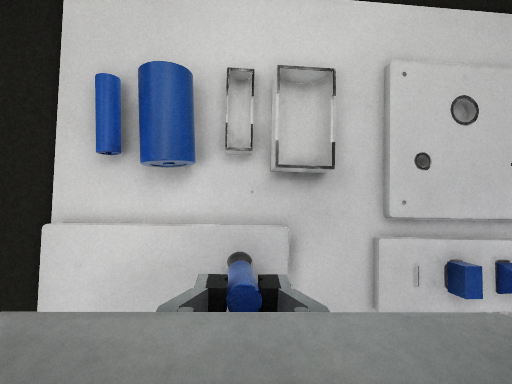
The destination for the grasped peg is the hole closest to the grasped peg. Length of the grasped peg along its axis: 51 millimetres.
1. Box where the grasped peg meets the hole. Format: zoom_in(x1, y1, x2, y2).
zoom_in(190, 220, 290, 320)
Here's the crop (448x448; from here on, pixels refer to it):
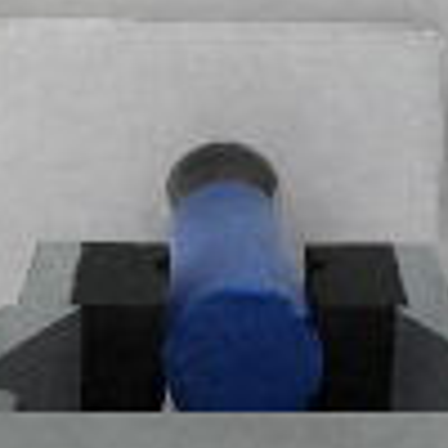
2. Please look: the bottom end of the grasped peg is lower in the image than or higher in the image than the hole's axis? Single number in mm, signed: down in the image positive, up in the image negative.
4.0
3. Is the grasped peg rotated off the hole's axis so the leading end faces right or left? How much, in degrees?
0°
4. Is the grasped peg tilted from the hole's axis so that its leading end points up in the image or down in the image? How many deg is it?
up, 1°
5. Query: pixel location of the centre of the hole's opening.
(221, 202)
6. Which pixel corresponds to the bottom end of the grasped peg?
(226, 236)
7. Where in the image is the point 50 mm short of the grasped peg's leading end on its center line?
(241, 363)
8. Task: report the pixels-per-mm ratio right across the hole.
7.1
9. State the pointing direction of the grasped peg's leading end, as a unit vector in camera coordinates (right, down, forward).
[-0.09, 0.03, 1.00]
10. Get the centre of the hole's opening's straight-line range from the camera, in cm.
18.7 cm
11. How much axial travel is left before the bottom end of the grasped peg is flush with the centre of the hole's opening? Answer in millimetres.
Unclear from nearly end-on: roughly 0 to 13 mm. A side view would settle it.
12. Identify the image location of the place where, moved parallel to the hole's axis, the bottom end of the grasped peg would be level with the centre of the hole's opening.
(225, 230)
